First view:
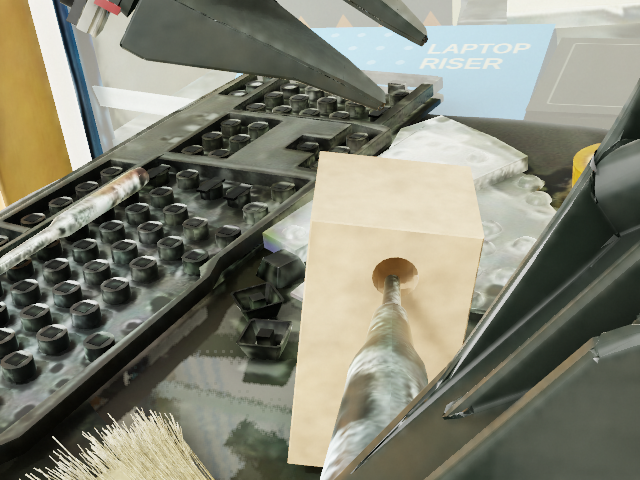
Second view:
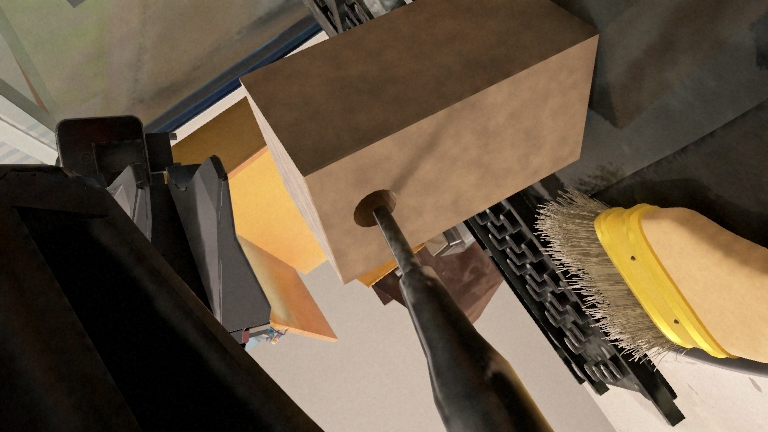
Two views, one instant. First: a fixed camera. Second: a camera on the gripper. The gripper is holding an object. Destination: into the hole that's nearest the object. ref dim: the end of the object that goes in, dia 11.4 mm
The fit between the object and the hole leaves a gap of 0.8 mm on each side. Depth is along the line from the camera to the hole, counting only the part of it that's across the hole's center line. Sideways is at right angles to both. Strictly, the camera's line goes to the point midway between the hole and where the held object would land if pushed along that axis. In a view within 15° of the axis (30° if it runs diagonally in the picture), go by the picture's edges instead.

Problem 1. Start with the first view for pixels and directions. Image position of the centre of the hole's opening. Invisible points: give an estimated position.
(395, 277)

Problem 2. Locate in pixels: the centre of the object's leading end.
(392, 281)

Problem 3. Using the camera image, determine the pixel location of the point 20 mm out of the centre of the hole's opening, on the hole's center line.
(396, 317)

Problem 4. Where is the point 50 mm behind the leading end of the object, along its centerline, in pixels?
(387, 372)

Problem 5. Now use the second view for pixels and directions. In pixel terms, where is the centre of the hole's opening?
(375, 208)

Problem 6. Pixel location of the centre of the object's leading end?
(380, 211)

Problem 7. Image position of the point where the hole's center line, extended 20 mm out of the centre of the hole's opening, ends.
(413, 260)

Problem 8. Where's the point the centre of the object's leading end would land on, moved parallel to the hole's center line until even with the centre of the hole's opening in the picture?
(378, 209)

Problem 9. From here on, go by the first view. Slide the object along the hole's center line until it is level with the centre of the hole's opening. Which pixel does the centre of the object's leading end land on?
(392, 280)

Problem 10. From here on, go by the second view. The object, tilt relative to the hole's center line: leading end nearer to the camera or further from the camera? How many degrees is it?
Nearer, 0.9°

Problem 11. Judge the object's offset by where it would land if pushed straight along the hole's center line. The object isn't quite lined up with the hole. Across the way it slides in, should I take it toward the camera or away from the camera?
toward

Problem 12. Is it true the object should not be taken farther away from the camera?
Yes

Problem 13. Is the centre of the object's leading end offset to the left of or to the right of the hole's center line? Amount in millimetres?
Right, 1 mm

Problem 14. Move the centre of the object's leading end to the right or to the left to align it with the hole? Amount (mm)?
Left, 1 mm

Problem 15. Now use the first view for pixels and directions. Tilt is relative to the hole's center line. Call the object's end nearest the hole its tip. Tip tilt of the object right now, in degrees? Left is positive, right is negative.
-1.6°

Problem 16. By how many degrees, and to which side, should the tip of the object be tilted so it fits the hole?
1.6° to the left
